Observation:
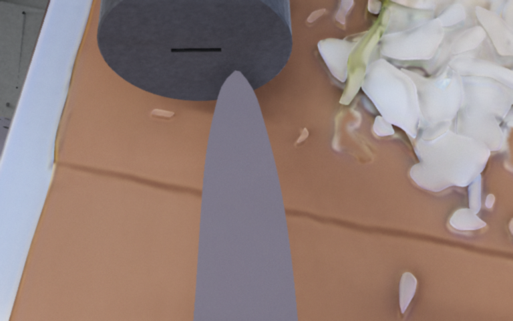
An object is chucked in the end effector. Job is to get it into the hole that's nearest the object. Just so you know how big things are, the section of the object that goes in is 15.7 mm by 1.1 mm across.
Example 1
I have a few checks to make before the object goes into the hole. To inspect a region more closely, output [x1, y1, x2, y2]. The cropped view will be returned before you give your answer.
[100, 20, 310, 230]
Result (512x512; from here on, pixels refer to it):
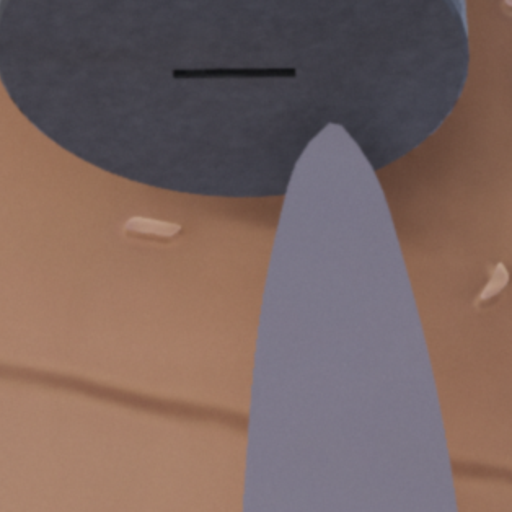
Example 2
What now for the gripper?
Tilt the object's back end 20.9° farther from the camera, pivoting on its leading end. Shift the object 13.5 mm left and 3.2 mm closer to the camera. Then guide it straight in.
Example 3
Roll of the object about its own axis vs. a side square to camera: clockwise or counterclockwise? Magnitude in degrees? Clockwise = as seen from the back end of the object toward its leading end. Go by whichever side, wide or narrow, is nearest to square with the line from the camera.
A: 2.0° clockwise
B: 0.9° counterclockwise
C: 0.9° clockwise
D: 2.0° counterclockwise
A
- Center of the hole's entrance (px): [234, 73]
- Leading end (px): [333, 125]
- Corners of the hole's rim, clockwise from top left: [171, 69], [295, 68], [295, 76], [173, 78]
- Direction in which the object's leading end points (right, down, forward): [-0.04, -0.67, 0.74]
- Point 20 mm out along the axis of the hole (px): [231, 198]
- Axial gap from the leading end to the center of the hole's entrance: 6.2 mm
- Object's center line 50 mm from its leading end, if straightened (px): [339, 468]
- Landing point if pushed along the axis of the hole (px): [332, 88]
